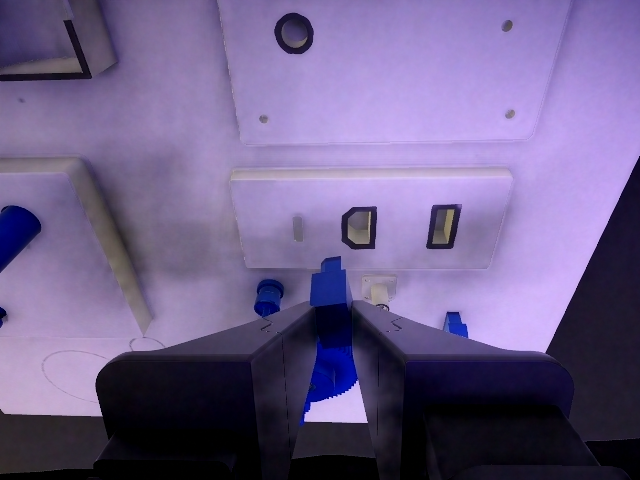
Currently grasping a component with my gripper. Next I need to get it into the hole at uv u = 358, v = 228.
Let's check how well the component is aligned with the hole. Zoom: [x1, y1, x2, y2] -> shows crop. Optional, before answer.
[250, 200, 430, 380]
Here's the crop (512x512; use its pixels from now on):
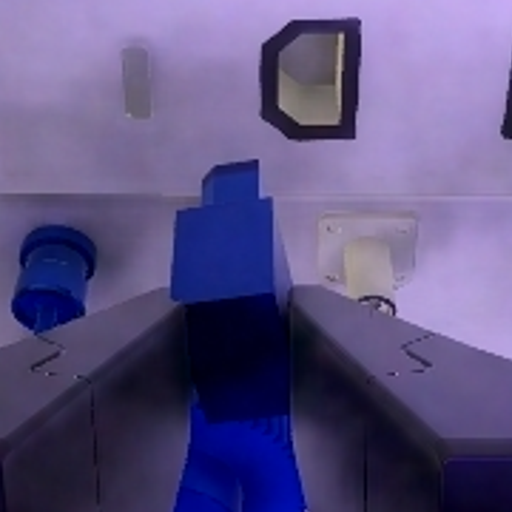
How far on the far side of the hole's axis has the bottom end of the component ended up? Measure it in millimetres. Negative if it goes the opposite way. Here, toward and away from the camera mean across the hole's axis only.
-3
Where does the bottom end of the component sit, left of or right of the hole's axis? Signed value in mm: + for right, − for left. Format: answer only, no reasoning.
-10
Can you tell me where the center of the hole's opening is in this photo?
[309, 81]
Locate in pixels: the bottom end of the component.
[240, 210]
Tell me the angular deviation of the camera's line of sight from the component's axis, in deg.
41°
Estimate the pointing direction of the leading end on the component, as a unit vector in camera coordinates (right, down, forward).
[0.03, -0.59, 0.80]
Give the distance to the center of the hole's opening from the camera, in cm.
18.6 cm
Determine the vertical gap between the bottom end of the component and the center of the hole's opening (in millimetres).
33 mm
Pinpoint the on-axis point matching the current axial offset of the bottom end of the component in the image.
[316, 227]
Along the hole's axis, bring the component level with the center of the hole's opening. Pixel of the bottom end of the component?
[244, 66]
